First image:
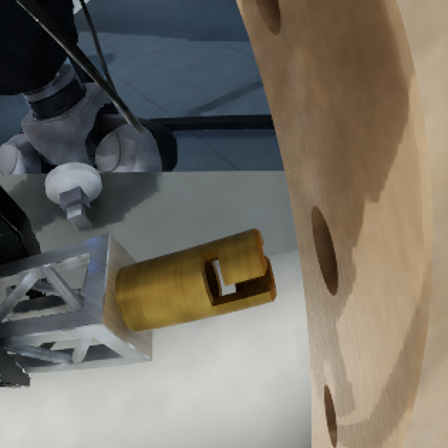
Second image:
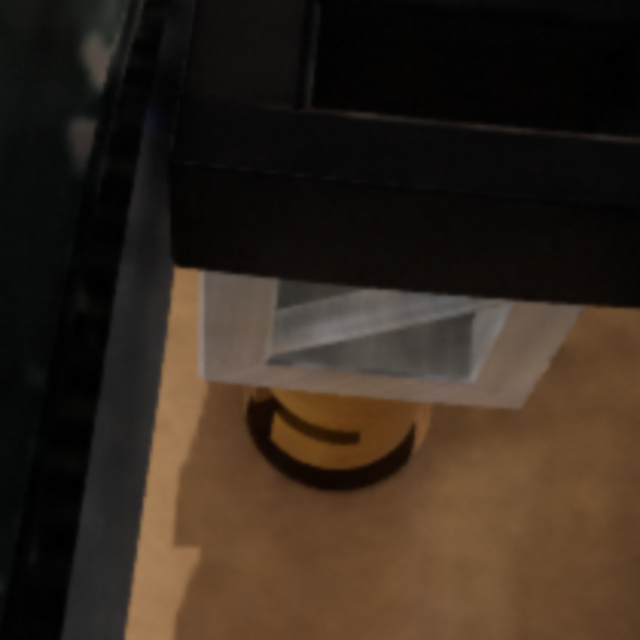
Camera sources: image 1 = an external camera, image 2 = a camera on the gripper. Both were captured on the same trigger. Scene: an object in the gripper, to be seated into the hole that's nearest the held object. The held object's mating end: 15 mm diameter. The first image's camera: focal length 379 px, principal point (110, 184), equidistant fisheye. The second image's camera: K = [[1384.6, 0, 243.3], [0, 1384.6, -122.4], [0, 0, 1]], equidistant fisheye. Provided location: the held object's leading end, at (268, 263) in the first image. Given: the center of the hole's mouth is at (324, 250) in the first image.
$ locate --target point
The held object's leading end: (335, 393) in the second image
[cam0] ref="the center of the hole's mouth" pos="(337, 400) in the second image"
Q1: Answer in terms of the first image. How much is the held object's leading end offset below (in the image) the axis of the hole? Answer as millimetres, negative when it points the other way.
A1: -0.4

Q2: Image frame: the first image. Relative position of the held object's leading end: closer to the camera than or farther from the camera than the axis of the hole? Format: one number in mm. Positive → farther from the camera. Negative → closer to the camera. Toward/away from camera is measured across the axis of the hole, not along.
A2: -1.9

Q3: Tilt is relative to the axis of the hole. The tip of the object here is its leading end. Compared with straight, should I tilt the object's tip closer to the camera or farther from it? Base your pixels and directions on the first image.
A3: Farther from the camera.

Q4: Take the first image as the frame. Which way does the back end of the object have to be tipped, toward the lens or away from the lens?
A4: Toward the lens
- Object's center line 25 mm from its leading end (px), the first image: (153, 294)
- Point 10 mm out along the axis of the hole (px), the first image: (277, 263)
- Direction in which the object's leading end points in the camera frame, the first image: [0.86, -0.32, -0.39]
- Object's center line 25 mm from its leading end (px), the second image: (365, 282)
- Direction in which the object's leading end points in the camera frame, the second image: [-0.03, 0.65, 0.76]
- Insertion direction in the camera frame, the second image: [0.01, 0.55, 0.84]
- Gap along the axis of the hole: 11.9 mm
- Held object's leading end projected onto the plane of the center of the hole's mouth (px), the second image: (329, 417)
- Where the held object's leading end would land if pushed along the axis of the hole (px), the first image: (325, 248)

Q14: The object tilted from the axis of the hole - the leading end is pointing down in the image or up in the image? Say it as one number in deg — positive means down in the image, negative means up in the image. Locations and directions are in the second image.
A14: 7

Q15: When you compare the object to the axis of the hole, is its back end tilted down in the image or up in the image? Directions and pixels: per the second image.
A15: Up
